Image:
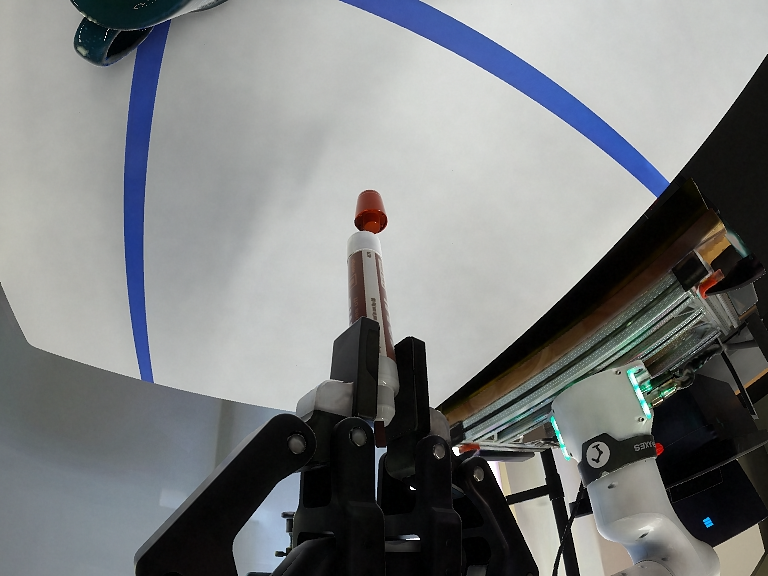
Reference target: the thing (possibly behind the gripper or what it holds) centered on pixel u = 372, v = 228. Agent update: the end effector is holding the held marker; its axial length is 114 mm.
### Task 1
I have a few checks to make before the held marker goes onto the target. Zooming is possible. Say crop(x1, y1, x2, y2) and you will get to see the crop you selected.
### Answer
crop(310, 200, 410, 300)
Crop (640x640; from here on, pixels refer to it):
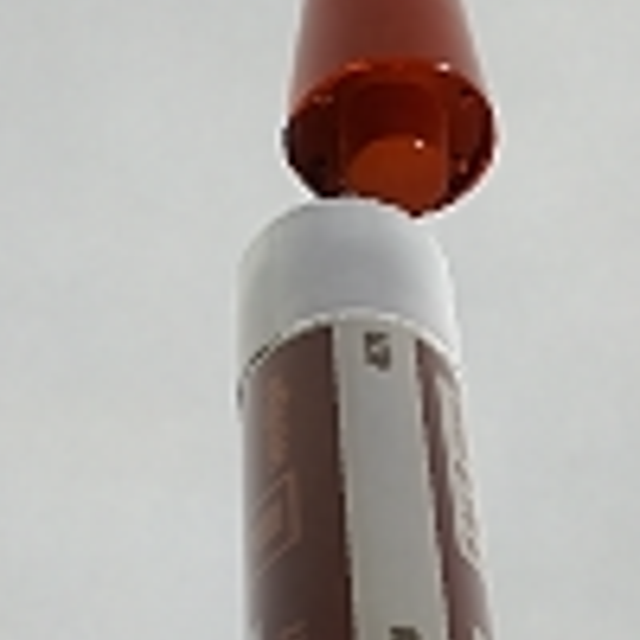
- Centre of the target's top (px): (397, 180)
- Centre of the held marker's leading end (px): (341, 286)
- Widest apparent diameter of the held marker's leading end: 215 px
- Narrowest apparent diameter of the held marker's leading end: 176 px
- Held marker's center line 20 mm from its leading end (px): (353, 434)
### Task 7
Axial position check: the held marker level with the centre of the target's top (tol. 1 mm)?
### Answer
No
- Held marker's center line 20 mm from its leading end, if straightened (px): (352, 456)
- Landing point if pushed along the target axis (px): (336, 188)
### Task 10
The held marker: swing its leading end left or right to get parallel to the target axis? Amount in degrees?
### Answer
1 degree right
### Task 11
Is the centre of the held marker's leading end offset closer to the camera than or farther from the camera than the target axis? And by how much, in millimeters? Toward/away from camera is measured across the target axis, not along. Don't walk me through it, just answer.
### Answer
0.4 mm farther
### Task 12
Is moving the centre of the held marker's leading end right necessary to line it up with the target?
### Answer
Yes
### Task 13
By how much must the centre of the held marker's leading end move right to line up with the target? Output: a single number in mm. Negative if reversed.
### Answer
5.3
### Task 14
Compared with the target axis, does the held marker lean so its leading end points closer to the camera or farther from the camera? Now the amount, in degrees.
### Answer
6 degrees farther
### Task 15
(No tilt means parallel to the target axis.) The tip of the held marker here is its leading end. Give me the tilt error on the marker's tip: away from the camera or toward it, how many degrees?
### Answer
Away from the camera, 6°
